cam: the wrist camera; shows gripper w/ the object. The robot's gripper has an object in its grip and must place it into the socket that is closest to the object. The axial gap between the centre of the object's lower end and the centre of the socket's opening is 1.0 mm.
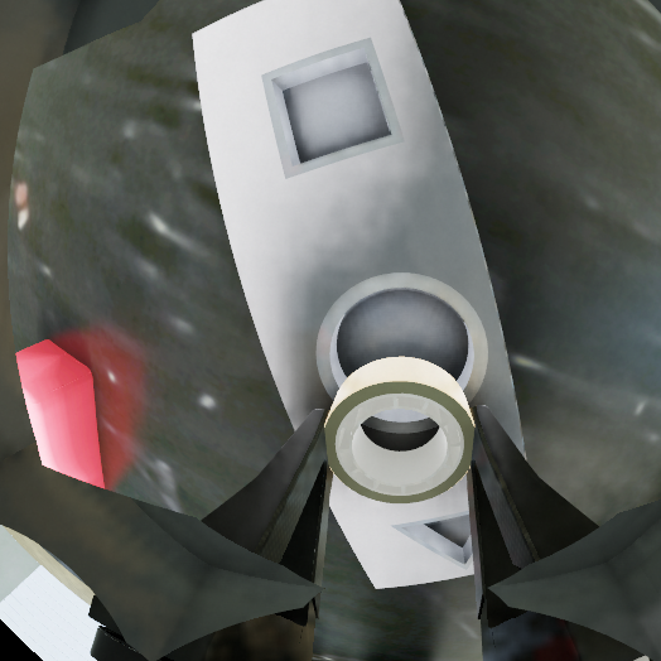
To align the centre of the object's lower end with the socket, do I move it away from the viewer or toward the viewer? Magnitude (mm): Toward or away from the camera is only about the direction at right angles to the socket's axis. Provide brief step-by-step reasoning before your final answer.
Leading end at (400, 418), socket at (401, 359)
Gap along the axis ≈ 1.0 mm
Pushed straight in, it lands at (400, 417)
Its miss has a component of 57.7 px away from the viewer
Scale that way ≈ 2.95 px/mm
Offset = 57.7 / 2.95 = 19.6 mm
So: Toward, 19.6 mm
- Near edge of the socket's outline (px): (405, 287)
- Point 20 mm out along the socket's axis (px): (399, 387)
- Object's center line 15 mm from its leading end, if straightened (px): (398, 444)
